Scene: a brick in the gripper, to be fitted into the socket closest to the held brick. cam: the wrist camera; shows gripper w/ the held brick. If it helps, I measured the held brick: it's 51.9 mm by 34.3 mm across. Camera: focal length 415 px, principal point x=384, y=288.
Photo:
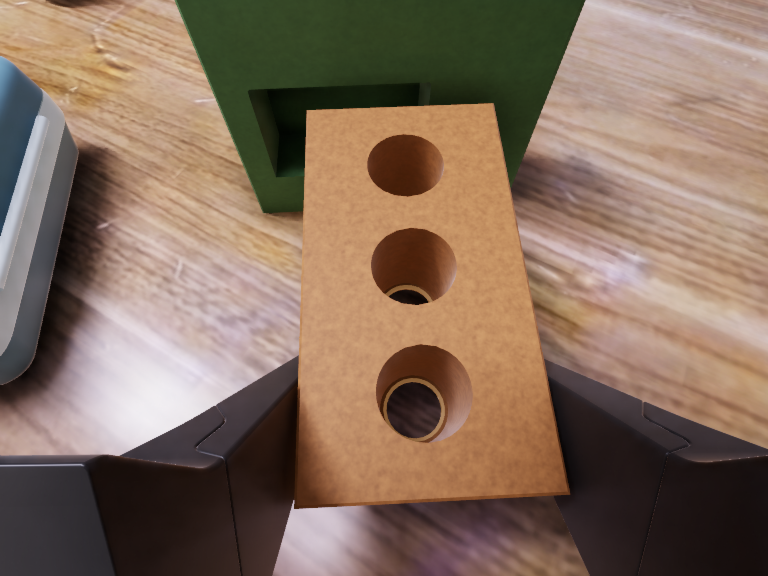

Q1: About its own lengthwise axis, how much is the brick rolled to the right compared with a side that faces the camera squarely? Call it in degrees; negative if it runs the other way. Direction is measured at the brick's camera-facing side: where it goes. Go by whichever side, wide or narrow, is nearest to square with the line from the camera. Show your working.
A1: Across its leading end, its midline runs from x=315, y=151 to x=481, y=145
Square to the camera, that would run from x=317, y=156 to x=482, y=140
So it's rolled about 5° to the right
Answer: 5

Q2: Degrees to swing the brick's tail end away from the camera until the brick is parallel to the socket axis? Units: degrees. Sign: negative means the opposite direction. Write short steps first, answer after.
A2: Leading end at x=398, y=148
50 mm back along its center line: x=410, y=296
If it were straight, that would be at x=413, y=289
The difference has a component of 7.7 px further from the camera
At about 1.73 px/mm, that's 7.7 / 1.73 = 4.5 mm
Its tail end leans asin(4.5 / 50) = 5° that way, so its leading end points nearer to the camera
Answer: -5

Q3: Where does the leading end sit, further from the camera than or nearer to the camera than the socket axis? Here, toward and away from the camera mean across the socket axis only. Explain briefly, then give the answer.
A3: Leading end at x=398, y=148, socket at x=345, y=135
Gap along the axis ≈ 10.6 mm
Pushed straight in, it lands at x=396, y=124
Its miss has a component of 7.5 px nearer to the camera
Scale that way ≈ 2.44 px/mm
Offset = 7.5 / 2.44 = 3.1 mm
Answer: Nearer

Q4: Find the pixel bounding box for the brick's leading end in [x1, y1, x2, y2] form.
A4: [306, 101, 494, 185]

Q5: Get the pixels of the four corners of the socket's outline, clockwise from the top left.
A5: x=246, y=89, x=431, y=82, x=421, y=170, x=275, y=177
